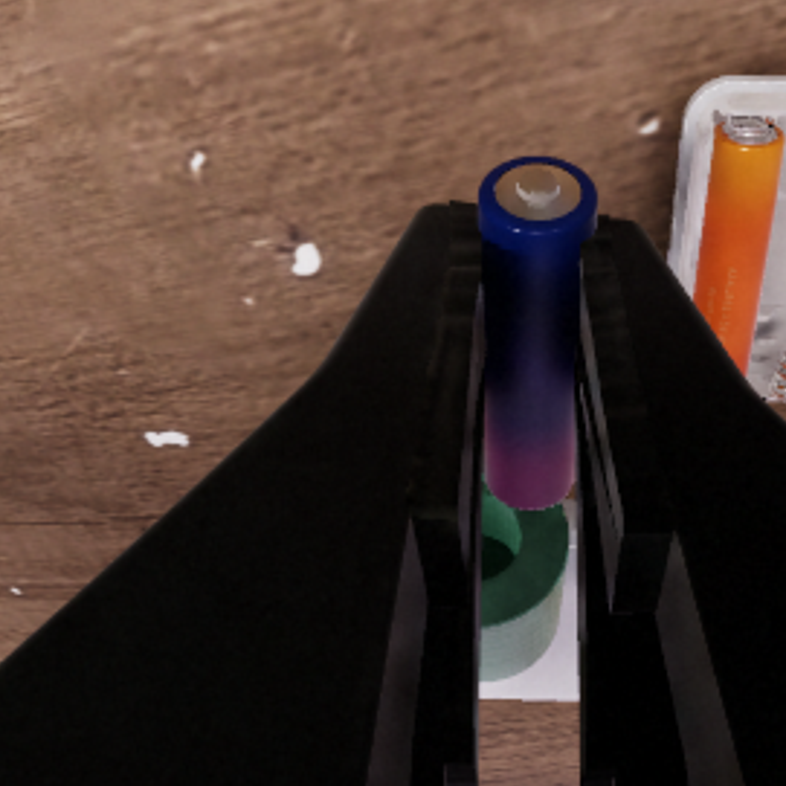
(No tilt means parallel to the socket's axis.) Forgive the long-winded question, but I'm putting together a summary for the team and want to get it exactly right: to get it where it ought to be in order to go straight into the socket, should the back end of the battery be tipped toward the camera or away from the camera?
Toward
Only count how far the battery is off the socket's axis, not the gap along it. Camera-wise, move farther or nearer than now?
Nearer
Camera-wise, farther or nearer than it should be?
Farther
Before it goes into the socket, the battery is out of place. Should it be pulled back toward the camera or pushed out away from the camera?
Pulled back
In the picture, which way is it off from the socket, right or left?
right
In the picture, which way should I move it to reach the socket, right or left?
left
